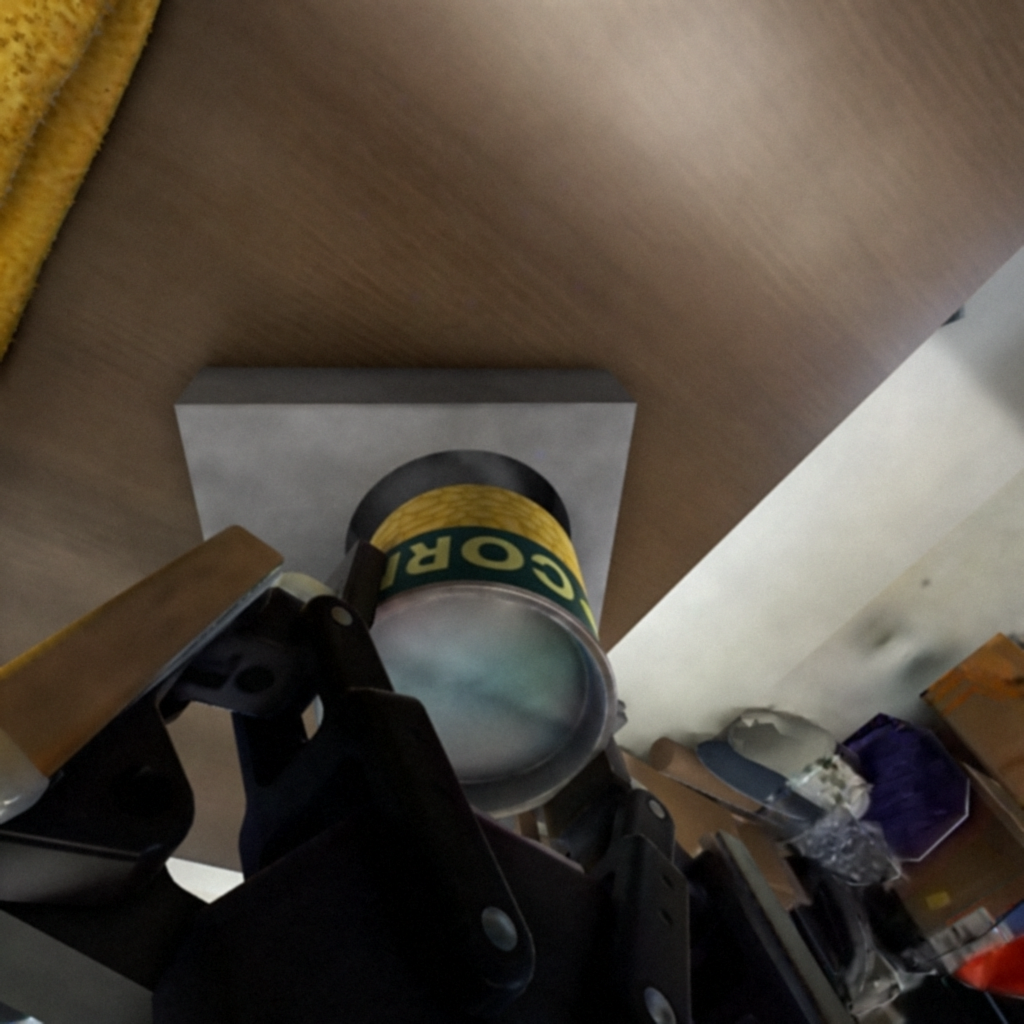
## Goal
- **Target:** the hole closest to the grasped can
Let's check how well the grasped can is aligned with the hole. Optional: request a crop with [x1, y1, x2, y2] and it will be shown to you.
[250, 430, 680, 860]
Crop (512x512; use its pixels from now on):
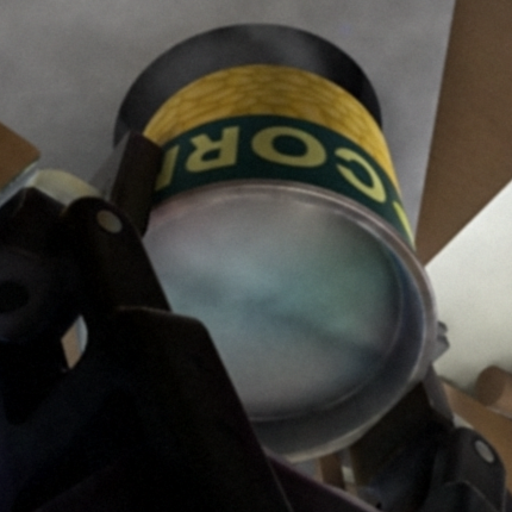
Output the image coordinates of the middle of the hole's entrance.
(251, 144)
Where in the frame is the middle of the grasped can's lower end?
(263, 182)
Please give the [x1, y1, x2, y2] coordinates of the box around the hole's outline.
[113, 23, 381, 246]
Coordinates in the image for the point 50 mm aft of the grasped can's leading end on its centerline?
(259, 317)
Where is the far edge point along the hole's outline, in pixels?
(268, 243)
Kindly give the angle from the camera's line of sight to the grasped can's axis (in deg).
31 deg
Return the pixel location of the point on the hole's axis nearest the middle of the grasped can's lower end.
(254, 161)
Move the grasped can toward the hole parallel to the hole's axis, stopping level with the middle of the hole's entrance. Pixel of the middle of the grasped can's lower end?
(260, 165)
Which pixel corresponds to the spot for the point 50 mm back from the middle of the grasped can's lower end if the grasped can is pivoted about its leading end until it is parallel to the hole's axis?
(291, 339)
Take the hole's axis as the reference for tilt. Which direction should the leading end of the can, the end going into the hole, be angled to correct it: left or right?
left
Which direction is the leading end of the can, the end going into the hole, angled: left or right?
right
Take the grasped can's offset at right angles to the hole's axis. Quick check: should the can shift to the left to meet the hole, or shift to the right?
It should shift to the left.
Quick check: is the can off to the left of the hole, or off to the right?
It's off to the right.
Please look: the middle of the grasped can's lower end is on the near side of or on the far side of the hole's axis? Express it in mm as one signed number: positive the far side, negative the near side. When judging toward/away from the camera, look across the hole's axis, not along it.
+7.1
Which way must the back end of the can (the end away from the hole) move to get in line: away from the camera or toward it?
Away from the camera
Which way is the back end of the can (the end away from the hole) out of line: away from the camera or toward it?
Toward it
